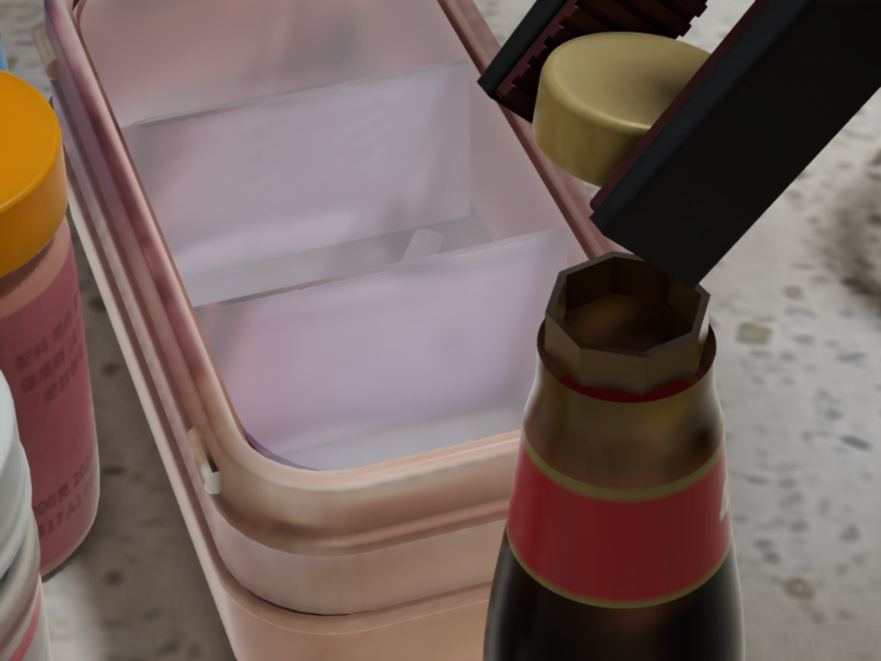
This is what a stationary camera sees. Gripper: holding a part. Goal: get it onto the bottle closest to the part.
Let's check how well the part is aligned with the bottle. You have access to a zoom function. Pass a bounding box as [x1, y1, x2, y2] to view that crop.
[450, 50, 860, 460]
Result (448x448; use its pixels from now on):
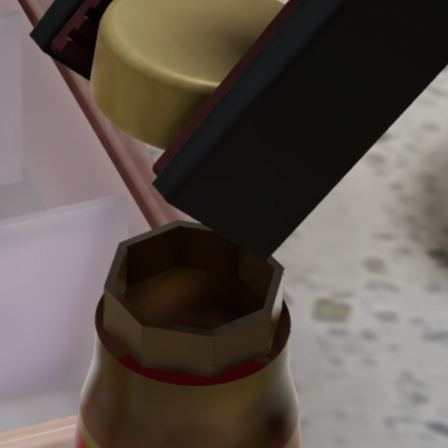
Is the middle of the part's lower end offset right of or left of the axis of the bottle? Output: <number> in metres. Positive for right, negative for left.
0.0000
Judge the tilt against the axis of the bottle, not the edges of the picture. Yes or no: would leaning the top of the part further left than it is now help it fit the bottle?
yes
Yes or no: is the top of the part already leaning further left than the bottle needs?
no
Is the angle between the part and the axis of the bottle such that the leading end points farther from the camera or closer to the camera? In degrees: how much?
closer, 7°
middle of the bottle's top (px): (194, 276)
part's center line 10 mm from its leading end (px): (212, 42)
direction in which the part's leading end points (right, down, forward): [-0.11, 0.83, 0.55]
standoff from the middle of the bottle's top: 0.0337 m
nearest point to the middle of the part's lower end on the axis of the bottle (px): (201, 101)
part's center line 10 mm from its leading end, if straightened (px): (204, 46)
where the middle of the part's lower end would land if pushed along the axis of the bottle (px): (194, 278)
